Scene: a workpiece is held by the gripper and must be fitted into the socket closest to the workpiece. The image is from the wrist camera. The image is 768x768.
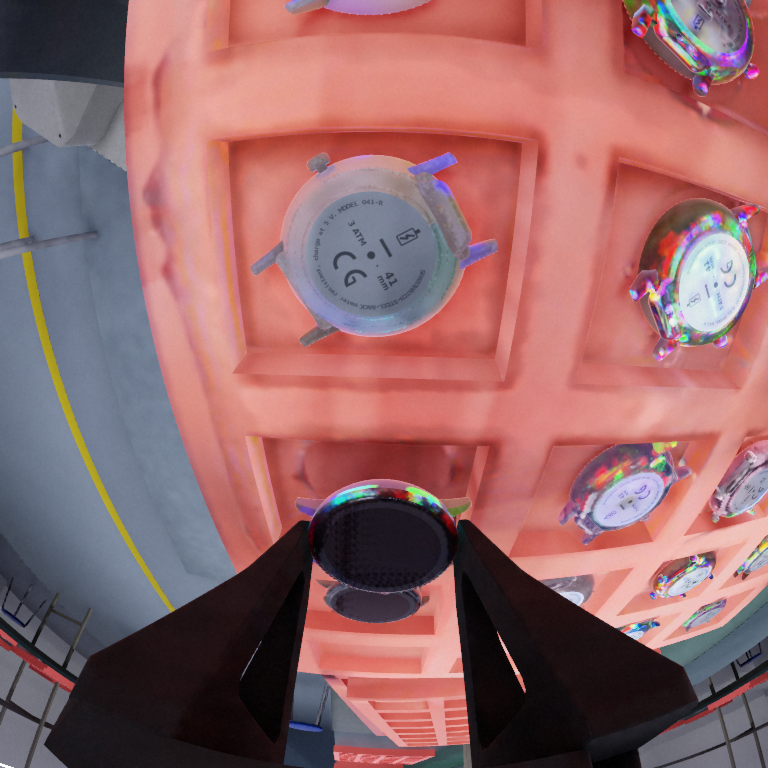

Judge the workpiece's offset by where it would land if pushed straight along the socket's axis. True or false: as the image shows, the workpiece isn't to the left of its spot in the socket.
True
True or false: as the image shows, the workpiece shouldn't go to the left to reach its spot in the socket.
False
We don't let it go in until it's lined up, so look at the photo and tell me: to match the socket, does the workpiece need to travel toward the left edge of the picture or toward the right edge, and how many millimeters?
Toward the left edge, 6.1 mm
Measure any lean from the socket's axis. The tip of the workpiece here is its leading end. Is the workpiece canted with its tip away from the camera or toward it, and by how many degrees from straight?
Tip away from the camera, 10°
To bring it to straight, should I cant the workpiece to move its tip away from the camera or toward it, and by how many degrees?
Tip toward the camera, 10°
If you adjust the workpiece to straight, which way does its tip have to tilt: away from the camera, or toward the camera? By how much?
Toward the camera, 10 degrees
